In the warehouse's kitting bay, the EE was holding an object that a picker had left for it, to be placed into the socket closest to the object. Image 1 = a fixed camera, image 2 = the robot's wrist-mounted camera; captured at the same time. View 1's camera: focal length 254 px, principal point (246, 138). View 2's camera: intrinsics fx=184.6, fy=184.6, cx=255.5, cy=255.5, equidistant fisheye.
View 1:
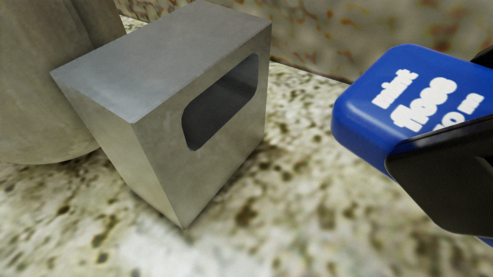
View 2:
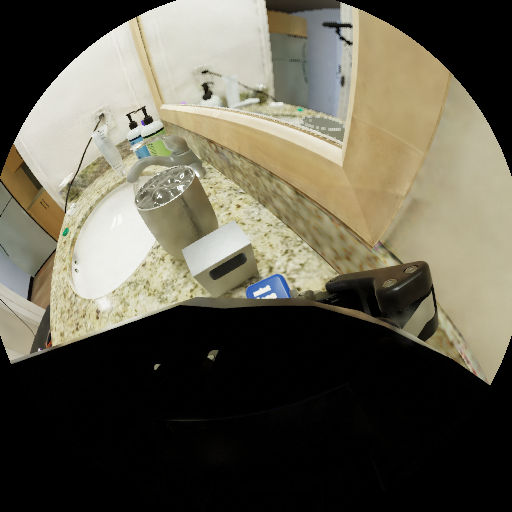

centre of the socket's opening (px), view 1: (226, 100)
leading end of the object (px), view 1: (359, 85)
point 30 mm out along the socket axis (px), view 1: (301, 136)
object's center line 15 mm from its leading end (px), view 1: (406, 109)
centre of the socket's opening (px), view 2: (228, 266)
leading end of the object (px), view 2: (263, 281)
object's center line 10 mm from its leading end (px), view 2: (267, 291)
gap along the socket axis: 38.1 mm
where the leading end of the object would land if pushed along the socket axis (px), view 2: (243, 251)
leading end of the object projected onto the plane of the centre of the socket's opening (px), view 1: (256, 49)

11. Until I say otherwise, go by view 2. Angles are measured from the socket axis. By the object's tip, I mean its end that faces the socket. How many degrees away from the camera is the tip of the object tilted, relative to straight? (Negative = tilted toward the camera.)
3.3°

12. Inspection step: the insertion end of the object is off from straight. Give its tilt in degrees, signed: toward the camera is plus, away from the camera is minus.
-3.3°

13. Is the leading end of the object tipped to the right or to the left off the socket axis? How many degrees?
13.6° right

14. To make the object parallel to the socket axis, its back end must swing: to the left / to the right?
right

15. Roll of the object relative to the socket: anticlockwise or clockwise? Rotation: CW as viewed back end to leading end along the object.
anticlockwise

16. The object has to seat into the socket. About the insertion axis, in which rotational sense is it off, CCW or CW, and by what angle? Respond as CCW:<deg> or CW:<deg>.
CCW:12.9

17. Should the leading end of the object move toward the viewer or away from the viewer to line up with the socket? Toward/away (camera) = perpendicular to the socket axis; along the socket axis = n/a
away

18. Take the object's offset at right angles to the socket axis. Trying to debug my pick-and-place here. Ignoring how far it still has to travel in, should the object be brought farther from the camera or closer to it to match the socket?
Farther

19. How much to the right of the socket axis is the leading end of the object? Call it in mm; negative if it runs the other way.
20.4

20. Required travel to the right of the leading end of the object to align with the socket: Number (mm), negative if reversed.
-20.4

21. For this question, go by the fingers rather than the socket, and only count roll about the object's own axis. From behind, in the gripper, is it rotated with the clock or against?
against

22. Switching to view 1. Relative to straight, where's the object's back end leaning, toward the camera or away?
It's leaning toward the camera.

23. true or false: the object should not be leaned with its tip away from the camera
true

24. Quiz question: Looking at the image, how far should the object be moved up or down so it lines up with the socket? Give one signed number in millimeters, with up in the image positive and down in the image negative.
-20.9 mm
